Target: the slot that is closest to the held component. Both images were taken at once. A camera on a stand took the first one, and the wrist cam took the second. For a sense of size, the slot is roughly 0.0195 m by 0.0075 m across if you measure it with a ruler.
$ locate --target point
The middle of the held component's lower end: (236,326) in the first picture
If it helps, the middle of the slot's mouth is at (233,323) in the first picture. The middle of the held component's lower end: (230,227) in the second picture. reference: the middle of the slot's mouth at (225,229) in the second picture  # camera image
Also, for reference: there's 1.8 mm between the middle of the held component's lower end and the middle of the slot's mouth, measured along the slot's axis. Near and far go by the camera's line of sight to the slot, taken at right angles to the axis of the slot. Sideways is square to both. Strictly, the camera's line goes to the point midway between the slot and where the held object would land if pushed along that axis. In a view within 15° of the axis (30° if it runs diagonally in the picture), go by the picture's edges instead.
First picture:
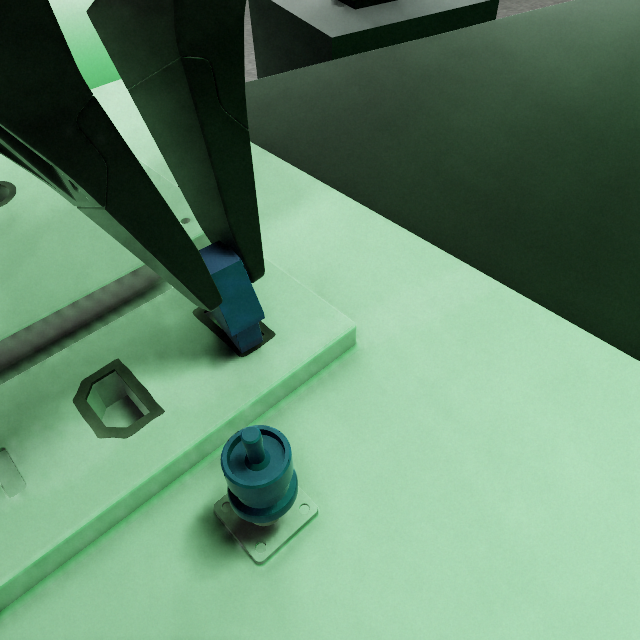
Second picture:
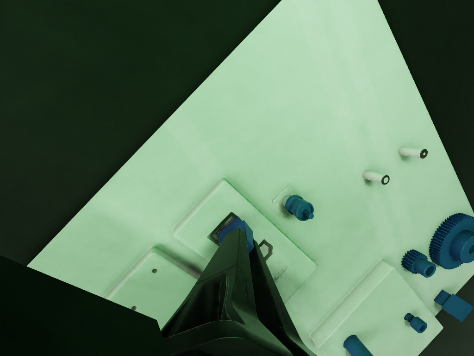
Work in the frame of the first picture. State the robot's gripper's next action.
Swing the held component's tail end 3.5 degrees right, pivoting on its leading end. Turn it 8.2 degrees counterclockwise, as seen from its tail end. Shift the held component 0.6 mm left and 3.5 mm to the far side. Then push it straight in.
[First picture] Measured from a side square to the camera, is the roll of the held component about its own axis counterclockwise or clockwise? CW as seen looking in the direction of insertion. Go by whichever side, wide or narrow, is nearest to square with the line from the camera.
Counterclockwise
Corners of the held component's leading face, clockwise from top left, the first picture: (210,313), (231,302), (263,341), (242,354)
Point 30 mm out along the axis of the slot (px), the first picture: (214,237)
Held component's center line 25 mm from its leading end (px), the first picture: (215,259)
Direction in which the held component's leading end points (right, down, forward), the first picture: [0.08, 0.65, 0.76]
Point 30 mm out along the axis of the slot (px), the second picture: (237,253)
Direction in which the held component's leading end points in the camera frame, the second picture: [-0.33, -0.30, 0.90]
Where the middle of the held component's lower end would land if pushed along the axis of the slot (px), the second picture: (229,226)
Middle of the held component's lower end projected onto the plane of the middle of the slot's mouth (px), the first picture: (237,331)
